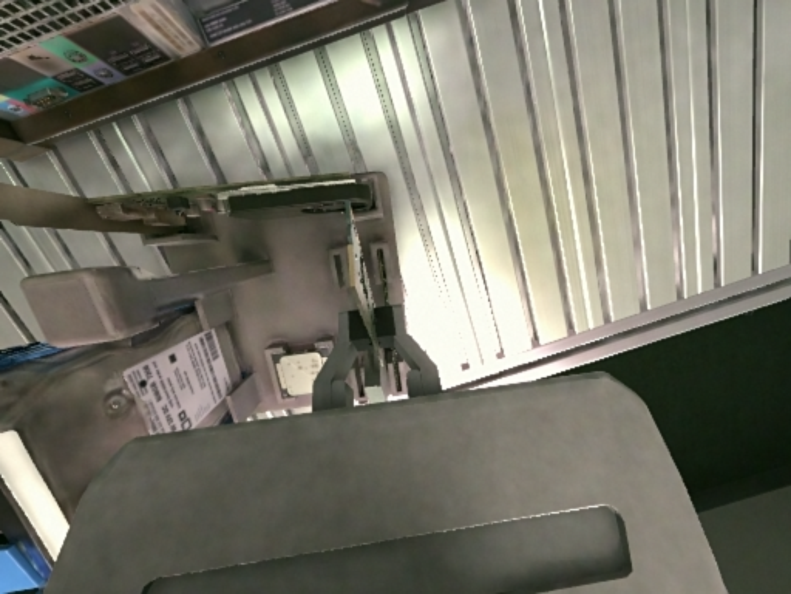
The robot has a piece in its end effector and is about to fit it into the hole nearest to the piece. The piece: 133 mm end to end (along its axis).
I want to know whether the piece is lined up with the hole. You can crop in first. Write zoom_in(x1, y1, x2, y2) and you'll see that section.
zoom_in(260, 190, 510, 440)
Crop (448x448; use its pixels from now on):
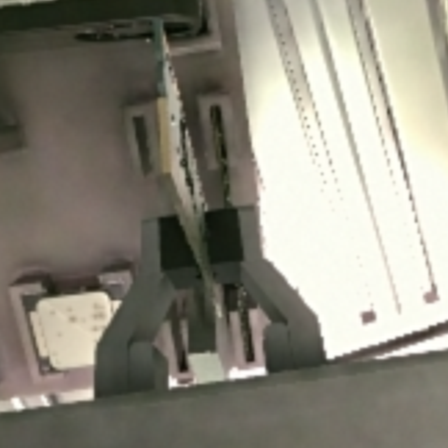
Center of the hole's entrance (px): [199, 292]
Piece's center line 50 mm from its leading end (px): [207, 246]
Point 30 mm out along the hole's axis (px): [187, 254]
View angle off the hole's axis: 31 degrees
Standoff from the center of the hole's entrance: 5.2 mm
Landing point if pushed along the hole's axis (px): [218, 286]
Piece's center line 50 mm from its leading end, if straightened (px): [198, 206]
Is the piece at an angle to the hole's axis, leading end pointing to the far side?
Yes
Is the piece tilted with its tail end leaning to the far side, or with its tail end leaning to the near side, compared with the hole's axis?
Near side
